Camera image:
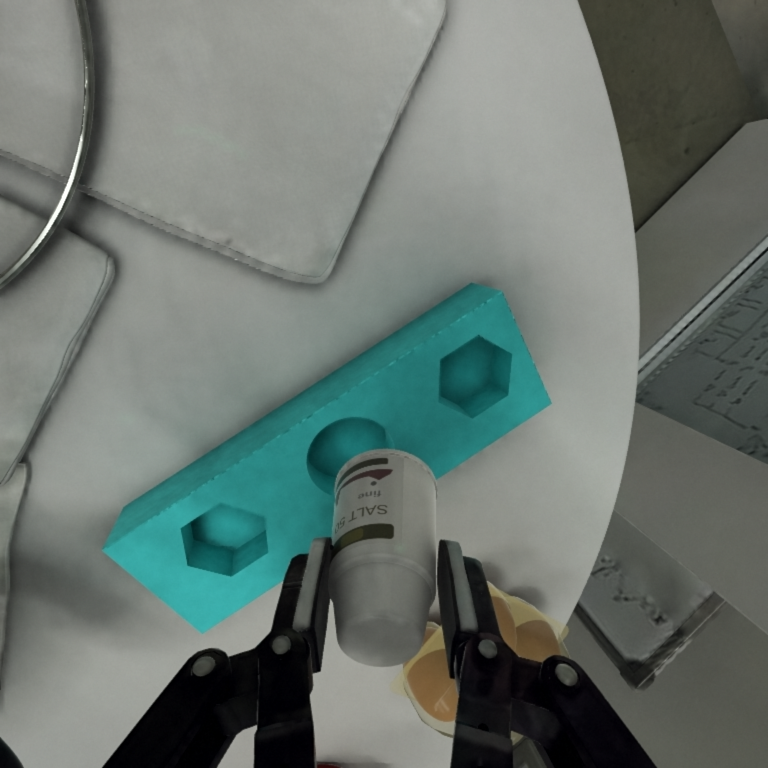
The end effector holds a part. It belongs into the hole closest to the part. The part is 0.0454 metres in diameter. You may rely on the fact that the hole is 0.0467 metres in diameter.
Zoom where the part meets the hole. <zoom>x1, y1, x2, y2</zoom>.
<zoom>210, 310, 590, 690</zoom>
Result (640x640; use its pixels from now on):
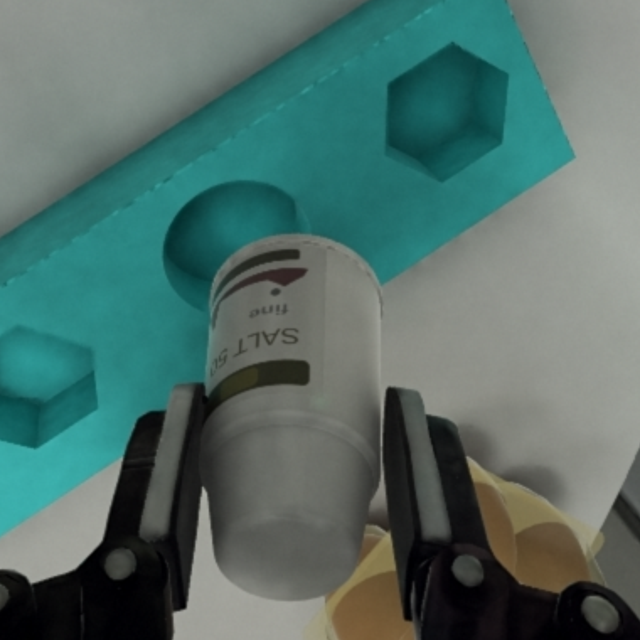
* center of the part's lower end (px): [296, 301]
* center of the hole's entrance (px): [239, 250]
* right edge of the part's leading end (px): [380, 283]
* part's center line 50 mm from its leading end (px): [293, 471]
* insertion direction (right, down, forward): [-0.24, -0.33, 0.91]
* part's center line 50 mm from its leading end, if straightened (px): [357, 435]
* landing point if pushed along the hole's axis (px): [267, 237]

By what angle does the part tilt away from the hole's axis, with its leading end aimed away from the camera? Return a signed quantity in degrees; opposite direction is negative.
-4.7

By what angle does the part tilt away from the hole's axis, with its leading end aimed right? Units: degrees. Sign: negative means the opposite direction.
17.1
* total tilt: 17.7°
